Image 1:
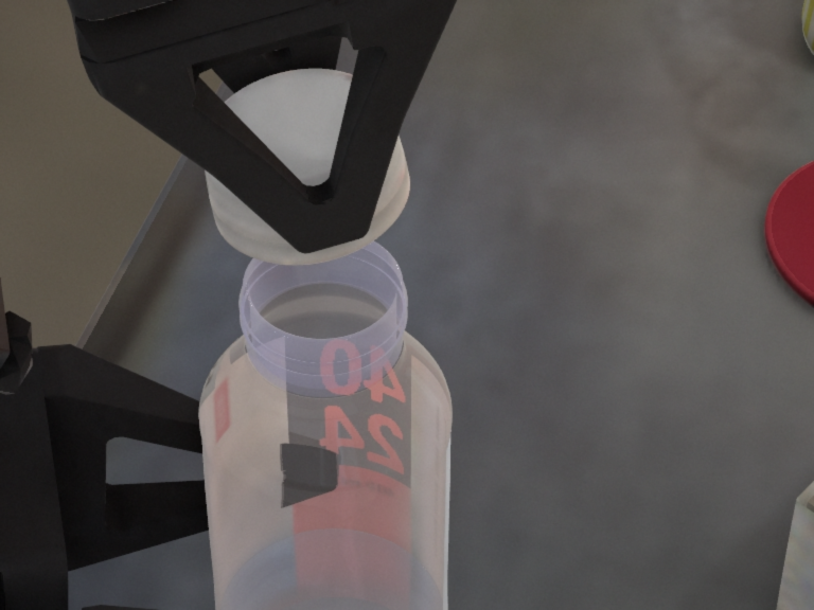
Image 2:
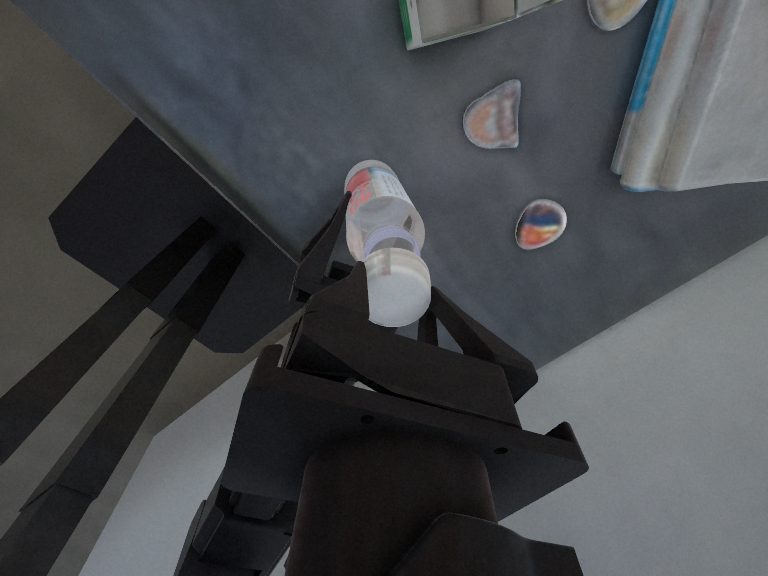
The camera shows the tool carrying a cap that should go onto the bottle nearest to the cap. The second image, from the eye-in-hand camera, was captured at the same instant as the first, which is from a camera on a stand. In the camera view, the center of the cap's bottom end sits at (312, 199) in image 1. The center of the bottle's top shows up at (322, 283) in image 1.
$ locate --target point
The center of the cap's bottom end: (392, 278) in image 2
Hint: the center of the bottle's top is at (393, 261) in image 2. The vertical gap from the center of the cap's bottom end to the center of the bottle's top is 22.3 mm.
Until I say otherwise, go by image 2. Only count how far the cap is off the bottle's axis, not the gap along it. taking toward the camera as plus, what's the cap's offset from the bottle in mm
+1 mm
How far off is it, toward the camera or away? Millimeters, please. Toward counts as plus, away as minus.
+1 mm
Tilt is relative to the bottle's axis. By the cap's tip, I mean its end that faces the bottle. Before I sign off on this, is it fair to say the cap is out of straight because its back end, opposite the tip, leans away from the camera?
Yes
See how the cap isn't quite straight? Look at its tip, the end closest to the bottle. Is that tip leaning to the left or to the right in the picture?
Right
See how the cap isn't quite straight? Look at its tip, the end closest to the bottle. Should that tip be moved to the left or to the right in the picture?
Left
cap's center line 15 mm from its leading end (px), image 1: (299, 145)
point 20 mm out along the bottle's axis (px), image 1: (321, 216)
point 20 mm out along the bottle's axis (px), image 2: (397, 276)
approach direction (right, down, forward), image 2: [-0.11, -0.50, 0.86]
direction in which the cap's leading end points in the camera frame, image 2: [0.01, -0.60, 0.80]
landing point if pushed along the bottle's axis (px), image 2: (388, 261)
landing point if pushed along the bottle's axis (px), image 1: (314, 273)
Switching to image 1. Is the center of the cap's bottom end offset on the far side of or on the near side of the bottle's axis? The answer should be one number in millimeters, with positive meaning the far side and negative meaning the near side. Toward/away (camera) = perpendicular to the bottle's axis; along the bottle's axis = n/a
3
